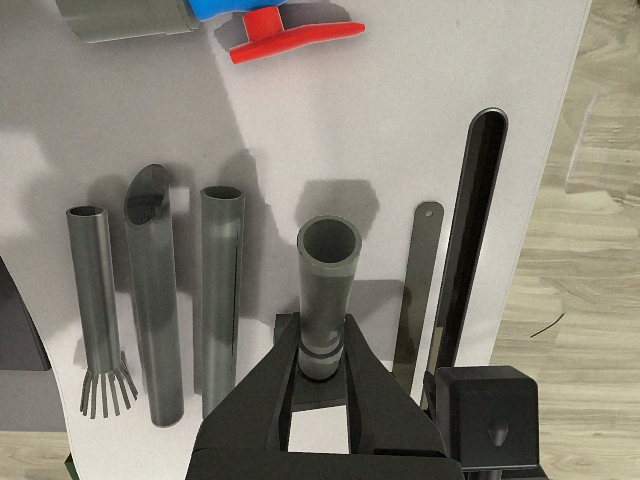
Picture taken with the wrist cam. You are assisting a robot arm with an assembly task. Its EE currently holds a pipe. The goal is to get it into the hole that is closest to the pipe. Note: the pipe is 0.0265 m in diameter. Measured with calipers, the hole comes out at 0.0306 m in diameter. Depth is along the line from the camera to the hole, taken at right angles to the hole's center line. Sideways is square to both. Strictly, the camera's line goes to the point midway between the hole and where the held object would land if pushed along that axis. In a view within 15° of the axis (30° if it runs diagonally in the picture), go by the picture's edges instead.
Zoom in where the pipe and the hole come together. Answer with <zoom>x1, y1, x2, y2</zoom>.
<zoom>240, 280, 370, 410</zoom>
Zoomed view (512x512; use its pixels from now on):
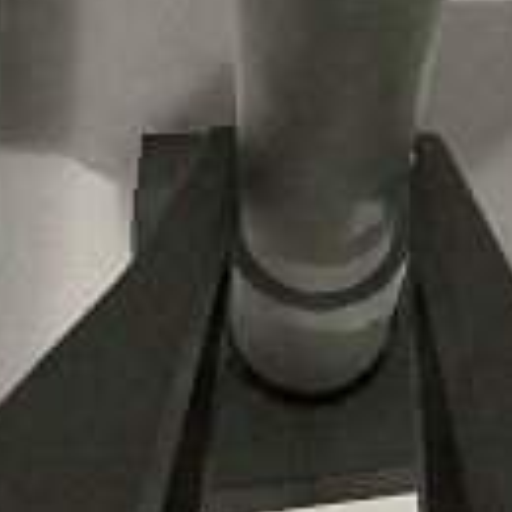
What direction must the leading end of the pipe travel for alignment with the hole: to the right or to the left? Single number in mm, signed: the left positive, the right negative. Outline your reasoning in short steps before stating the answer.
Leading end at (310, 307), hole at (306, 311)
Gap along the axis ≈ 2.6 mm
Pushed straight in, it lands at (308, 312)
Its miss has a component of 2.2 px to the right
Scale that way ≈ 6.02 px/mm
Offset = 2.2 / 6.02 = 0.4 mm
So: +0.4
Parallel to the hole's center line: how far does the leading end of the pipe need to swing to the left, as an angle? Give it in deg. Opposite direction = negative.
+4
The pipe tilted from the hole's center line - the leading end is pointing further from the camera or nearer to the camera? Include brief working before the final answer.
Leading end at (310, 307)
50 mm back along its center line: (319, 208)
If it were straight, that would be at (357, 189)
The difference has a component of 31.6 px nearer to the camera
At about 6.92 px/mm, that's 31.6 / 6.92 = 4.6 mm
Its rear end leans asin(4.6 / 50) = 5° that way, so its leading end points further from the camera
So: Further
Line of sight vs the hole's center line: 19°
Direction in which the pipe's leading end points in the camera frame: [-0.03, 0.55, 0.83]
